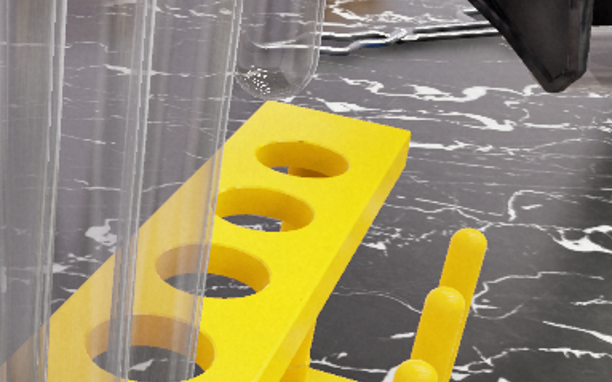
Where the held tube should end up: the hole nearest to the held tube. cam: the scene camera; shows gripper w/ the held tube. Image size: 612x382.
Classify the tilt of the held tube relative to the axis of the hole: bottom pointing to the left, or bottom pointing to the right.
right
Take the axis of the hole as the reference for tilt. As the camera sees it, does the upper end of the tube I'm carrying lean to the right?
No
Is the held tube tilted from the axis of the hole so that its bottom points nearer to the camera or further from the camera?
further
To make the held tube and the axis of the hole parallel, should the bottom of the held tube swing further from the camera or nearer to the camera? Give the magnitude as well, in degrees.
nearer, 5°
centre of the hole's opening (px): (212, 268)
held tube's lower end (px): (269, 96)
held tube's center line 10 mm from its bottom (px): (275, 41)
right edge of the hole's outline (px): (270, 276)
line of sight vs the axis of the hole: 62°
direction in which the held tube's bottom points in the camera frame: [-0.03, 0.79, 0.61]
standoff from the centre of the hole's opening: 34.5 mm
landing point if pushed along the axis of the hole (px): (243, 271)
